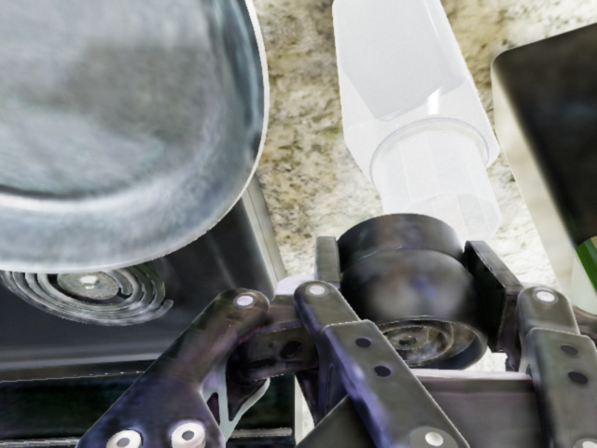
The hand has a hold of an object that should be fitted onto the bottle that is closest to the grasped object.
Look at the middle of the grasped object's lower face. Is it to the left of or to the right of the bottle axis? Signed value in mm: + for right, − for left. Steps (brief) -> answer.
Leading end at (394, 254), bottle at (443, 228)
Gap along the axis ≈ 7.5 mm
Pushed straight on, it lands at (392, 238)
Its miss has a component of 52.3 px left
Scale that way ≈ 2.75 px/mm
Offset = 52.3 / 2.75 = 19.0 mm
Answer: -19.0

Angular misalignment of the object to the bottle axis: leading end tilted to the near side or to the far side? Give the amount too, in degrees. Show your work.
Leading end at (394, 254)
30 mm back along its center line: (405, 328)
If it were straight, that would be at (406, 328)
The difference has a component of 0.7 px to the near side
At about 1.42 px/mm, that's 0.7 / 1.42 = 0.5 mm
Its rear end leans asin(0.5 / 30) = 1° that way, so its leading end points to the far side
Answer: 1° to the far side
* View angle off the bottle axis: 53°
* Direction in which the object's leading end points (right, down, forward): [0.01, -0.76, 0.65]
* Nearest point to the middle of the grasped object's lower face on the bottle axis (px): (447, 244)
